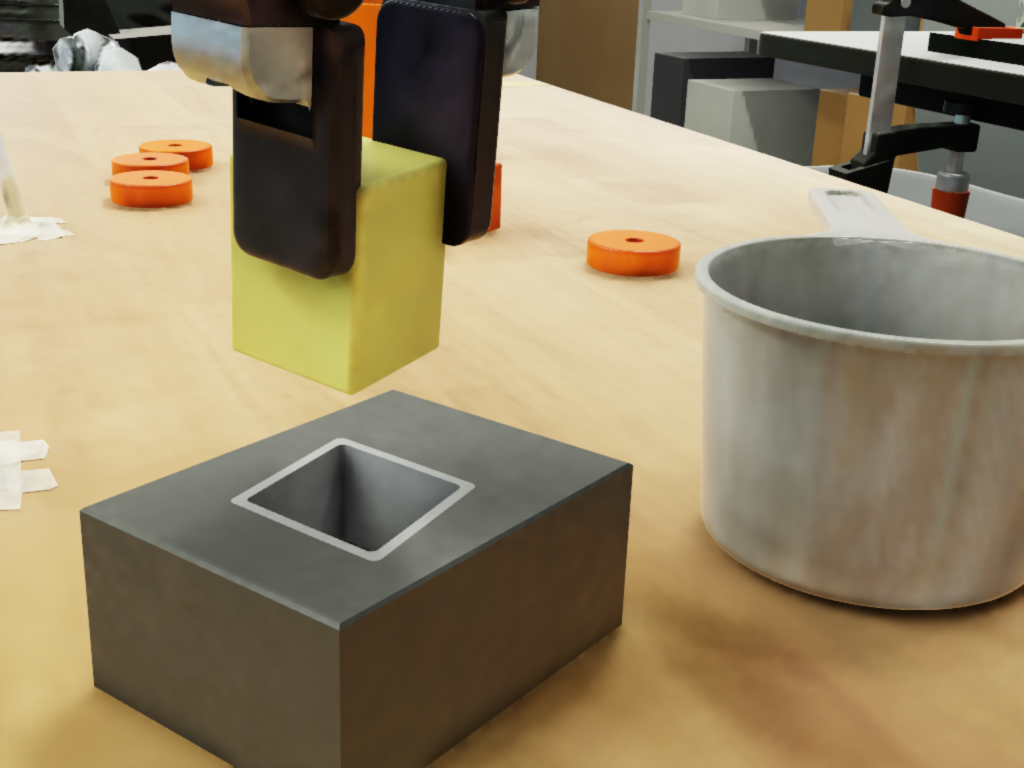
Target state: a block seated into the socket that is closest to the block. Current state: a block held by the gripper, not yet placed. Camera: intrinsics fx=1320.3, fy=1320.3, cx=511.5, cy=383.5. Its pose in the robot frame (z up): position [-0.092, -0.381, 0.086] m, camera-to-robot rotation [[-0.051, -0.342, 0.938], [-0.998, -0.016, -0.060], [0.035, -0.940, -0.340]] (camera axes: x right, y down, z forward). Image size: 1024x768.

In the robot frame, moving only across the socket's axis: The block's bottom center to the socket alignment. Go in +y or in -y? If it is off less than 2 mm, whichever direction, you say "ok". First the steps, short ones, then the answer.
Move right ≈ 2.9 mm, along [0.07, -1.00, 0.00]
Move away from the camera ≈ -2.8 mm, along [1.00, 0.07, 0.00]
y: 2.9 × -1.0 + -2.8 × 0.07 = -3.1 mm
=> -y

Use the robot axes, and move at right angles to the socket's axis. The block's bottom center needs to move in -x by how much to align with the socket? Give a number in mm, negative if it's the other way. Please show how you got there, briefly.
Move right ≈ 2.9 mm, along [0.07, -1.00, 0.00]
Move away from the camera ≈ -2.8 mm, along [1.00, 0.07, 0.00]
x: 2.9 × 0.07 + -2.8 × 1.0 = -2.6 mm
=> 2.6

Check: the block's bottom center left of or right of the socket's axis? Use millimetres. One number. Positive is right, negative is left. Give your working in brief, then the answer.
Bottom at (337, 350), socket at (355, 493)
Gap along the axis ≈ 25.5 mm
Pushed straight in, it lands at (339, 486)
Its miss has a component of 16.9 px left
Scale that way ≈ 5.71 px/mm
Offset = 16.9 / 5.71 = 3.0 mm
=> -3.0

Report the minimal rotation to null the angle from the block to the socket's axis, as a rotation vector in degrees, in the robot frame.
[-2, 2, 0]

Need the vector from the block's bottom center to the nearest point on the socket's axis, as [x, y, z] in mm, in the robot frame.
[-2.6, -3.1, 0.0]

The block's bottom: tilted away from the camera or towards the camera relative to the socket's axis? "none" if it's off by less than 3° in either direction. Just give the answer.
none

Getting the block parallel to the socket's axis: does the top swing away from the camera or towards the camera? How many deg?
2° away

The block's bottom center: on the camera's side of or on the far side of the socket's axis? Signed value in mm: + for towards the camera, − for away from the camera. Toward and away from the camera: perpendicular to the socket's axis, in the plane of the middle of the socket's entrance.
-2.8

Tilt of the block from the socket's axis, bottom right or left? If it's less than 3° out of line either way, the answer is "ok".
ok

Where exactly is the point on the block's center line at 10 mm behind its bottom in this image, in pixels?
(339, 294)

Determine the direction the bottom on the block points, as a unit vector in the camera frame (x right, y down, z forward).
[-0.07, 0.93, 0.37]

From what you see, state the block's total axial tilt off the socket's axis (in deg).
3
